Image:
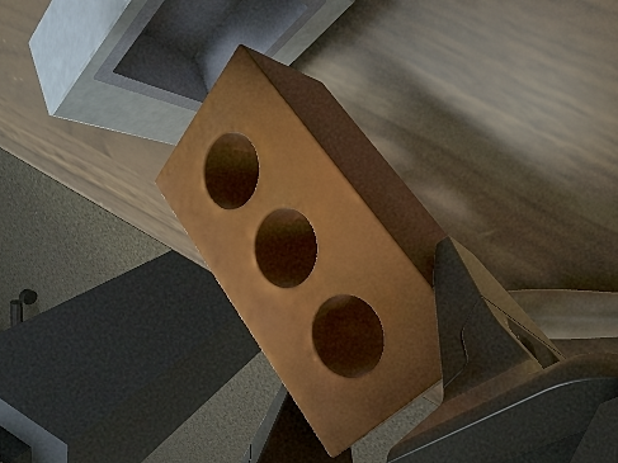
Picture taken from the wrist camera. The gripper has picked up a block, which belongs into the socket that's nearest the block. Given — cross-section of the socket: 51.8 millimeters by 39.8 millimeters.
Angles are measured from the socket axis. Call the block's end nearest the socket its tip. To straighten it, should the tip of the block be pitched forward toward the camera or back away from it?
The tip should be pitched forward toward the camera.
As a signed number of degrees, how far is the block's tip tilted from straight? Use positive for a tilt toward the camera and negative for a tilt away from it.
-5.6°
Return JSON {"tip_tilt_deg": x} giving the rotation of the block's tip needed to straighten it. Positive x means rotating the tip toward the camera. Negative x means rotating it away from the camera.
{"tip_tilt_deg": 5.6}
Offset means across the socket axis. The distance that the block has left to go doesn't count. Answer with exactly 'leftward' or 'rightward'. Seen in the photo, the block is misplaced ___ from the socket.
leftward
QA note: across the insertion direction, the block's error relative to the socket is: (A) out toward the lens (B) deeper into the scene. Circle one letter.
B
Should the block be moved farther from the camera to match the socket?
No
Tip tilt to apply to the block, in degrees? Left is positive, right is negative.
-13.8°
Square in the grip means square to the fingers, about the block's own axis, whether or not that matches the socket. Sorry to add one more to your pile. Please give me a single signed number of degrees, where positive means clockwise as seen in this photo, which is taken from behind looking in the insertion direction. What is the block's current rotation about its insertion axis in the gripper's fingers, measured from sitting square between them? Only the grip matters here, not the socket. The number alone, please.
5.3
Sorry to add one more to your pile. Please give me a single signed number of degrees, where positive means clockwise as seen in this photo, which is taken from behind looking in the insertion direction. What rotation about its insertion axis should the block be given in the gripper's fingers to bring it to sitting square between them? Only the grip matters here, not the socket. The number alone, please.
-5.3
